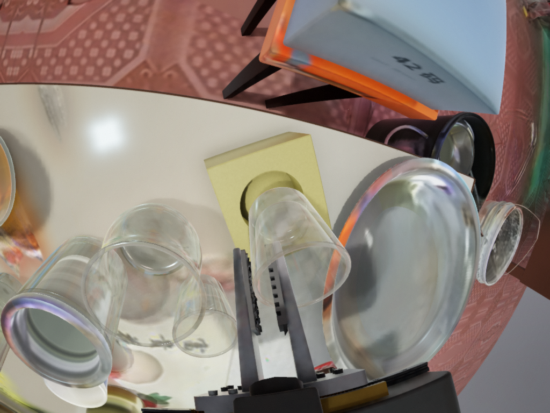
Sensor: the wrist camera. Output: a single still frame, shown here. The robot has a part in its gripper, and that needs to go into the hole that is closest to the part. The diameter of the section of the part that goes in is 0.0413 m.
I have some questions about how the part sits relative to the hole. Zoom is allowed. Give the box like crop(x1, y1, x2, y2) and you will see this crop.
crop(130, 130, 330, 330)
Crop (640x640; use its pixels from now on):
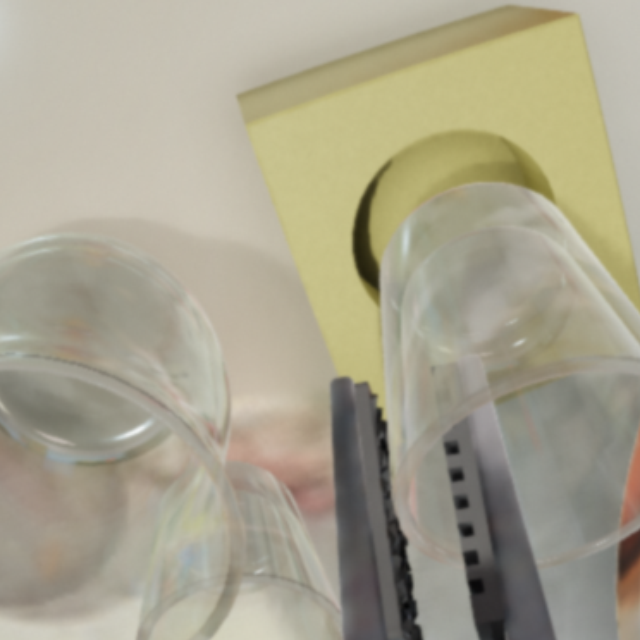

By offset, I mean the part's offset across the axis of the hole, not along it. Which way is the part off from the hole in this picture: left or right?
right

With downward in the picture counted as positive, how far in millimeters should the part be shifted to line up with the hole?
-3.5 mm

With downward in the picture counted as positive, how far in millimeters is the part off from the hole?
+3.5 mm

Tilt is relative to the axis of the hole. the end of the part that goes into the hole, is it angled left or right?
right

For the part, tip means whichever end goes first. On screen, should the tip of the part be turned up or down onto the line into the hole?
down

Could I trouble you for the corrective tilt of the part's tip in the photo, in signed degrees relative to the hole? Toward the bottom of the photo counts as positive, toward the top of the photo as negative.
+18°

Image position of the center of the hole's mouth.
(458, 235)

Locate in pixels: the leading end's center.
(476, 262)

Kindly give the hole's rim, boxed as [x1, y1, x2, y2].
[352, 129, 557, 334]

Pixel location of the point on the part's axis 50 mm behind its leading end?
(549, 459)

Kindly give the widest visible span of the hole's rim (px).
214 px

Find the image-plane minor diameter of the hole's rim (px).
195 px

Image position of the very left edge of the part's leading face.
(379, 267)

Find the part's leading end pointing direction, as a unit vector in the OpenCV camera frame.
[-0.21, -0.58, 0.79]

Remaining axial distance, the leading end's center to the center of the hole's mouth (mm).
7.0 mm

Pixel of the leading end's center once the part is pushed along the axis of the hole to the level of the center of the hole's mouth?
(465, 251)

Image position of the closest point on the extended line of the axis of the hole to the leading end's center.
(469, 246)
